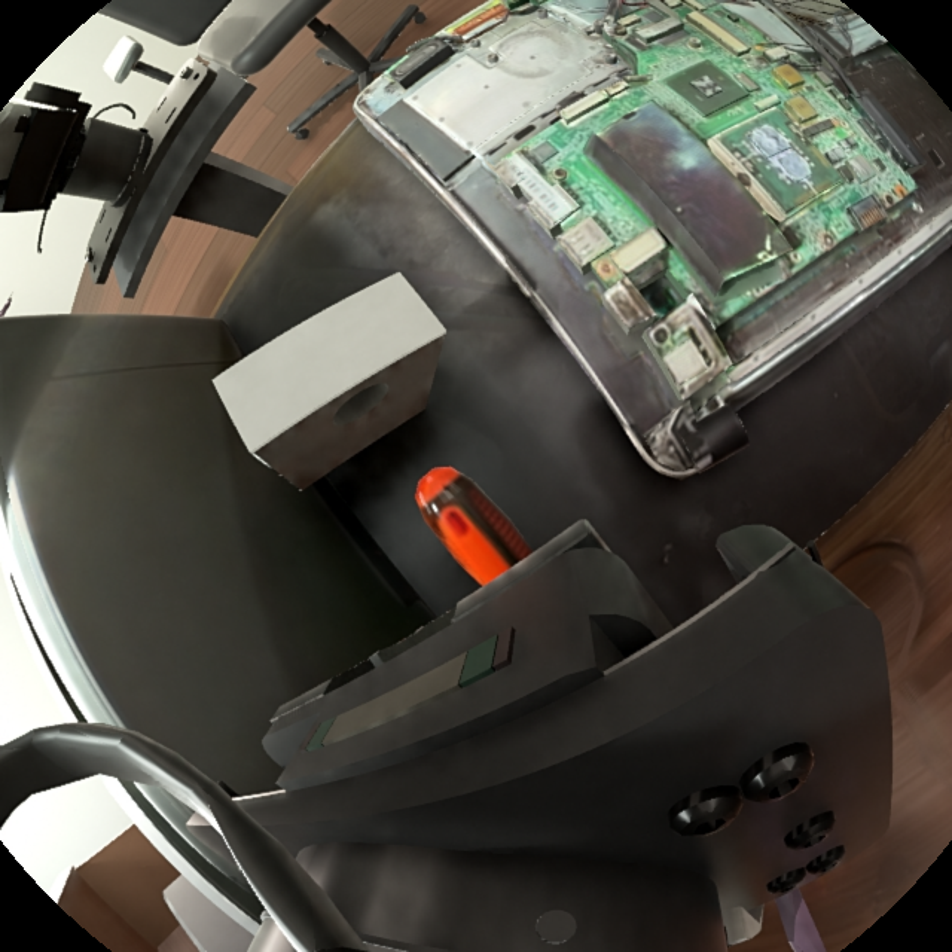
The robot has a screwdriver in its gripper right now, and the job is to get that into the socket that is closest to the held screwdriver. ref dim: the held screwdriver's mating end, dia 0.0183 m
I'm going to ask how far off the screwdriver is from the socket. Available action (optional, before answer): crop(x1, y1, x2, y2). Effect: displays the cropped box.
crop(210, 300, 540, 630)
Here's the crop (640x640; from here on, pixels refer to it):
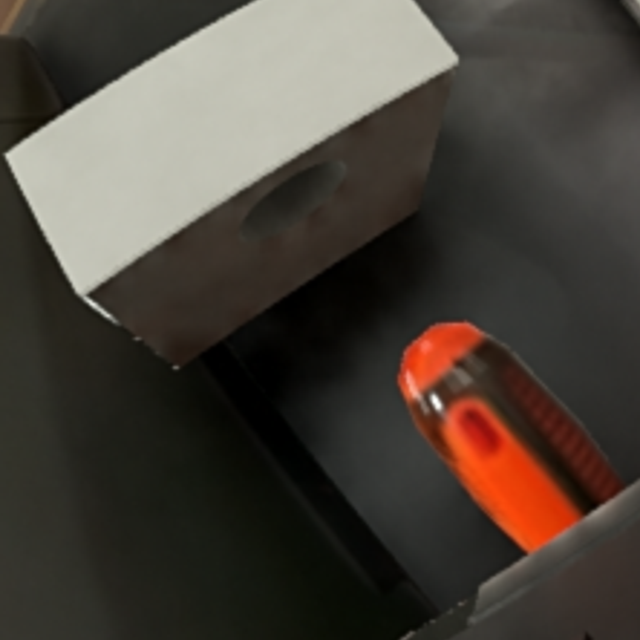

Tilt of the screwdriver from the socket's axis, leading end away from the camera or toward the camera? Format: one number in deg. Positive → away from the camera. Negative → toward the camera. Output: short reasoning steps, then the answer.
If it were straight, the screwdriver would be seen about 84° from end-on
It's seen about 90° from end-on
Its back end leans 90 - 84 = 6° away from the camera, so its leading end points toward the camera
So: -6

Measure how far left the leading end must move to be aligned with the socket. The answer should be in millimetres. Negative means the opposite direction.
4.0

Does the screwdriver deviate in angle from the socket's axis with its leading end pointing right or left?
left

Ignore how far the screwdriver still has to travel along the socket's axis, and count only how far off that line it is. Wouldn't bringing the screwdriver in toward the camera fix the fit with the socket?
No

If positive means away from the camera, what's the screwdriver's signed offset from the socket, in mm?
-4.3 mm

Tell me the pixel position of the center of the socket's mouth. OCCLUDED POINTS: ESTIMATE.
[293, 202]

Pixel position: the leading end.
[419, 337]

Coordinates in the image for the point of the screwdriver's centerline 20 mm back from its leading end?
[509, 440]

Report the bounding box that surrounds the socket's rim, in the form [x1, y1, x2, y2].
[238, 160, 346, 241]

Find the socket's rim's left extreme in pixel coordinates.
[240, 240]

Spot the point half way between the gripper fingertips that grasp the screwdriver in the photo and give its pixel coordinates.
[630, 550]

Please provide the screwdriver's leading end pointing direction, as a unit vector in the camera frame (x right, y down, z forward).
[-0.65, -0.76, -0.09]

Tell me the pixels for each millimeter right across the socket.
6.4

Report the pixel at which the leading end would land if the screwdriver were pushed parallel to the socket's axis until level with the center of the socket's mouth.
[309, 179]

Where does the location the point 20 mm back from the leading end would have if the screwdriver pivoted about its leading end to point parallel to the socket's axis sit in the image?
[500, 449]

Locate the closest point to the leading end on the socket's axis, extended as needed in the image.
[399, 355]

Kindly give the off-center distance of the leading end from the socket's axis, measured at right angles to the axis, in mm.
5.9
